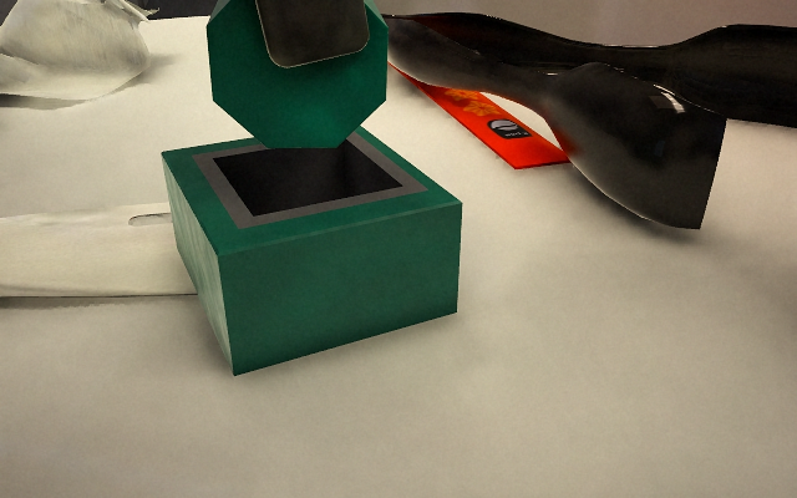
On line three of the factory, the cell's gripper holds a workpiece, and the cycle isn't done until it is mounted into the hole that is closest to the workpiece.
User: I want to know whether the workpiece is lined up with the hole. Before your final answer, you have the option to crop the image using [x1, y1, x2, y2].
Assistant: [160, 40, 480, 360]
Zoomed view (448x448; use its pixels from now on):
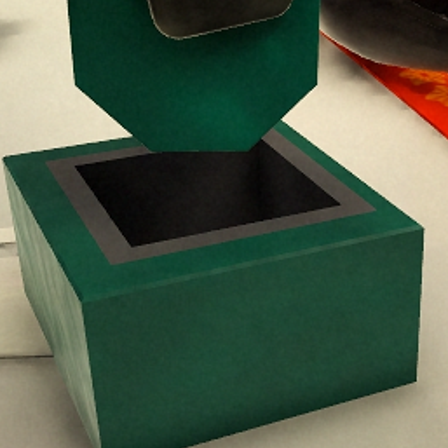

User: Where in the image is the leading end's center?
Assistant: [198, 113]

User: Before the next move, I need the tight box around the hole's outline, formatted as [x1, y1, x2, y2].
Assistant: [74, 135, 342, 247]

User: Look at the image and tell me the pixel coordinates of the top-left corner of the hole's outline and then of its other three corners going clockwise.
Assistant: [74, 165], [257, 135], [342, 205], [131, 247]

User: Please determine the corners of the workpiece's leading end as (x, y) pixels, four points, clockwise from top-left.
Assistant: [148, 80], [244, 80], [257, 151], [141, 153]

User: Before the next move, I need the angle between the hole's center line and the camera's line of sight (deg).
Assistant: 67 deg

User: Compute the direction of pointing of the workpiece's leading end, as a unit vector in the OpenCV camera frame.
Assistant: [-0.04, 0.87, 0.49]

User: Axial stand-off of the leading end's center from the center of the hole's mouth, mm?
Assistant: 14.5 mm

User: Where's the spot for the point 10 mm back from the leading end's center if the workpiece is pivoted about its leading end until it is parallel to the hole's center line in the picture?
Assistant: [194, 59]

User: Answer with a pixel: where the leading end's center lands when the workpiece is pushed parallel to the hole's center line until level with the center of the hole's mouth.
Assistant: [202, 185]

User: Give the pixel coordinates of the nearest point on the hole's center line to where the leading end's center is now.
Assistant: [197, 112]

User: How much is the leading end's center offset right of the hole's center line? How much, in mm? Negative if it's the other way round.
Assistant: 0.1

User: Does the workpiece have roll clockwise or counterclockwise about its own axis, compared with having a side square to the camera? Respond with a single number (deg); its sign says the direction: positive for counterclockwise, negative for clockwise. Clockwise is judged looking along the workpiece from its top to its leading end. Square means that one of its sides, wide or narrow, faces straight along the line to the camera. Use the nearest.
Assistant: 0

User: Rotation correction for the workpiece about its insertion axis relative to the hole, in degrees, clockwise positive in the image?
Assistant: -19

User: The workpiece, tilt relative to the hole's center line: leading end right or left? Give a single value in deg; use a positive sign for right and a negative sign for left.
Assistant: -2

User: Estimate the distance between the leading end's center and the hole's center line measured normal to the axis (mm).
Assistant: 0.5 mm
